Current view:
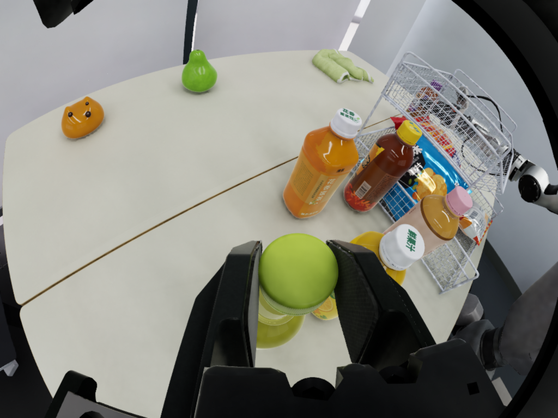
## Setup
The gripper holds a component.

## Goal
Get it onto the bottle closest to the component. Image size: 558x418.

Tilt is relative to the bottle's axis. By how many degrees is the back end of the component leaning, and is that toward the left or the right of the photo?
13°, toward the left.

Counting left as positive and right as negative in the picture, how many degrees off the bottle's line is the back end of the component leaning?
13°

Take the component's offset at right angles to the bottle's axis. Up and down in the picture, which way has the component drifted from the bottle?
Down
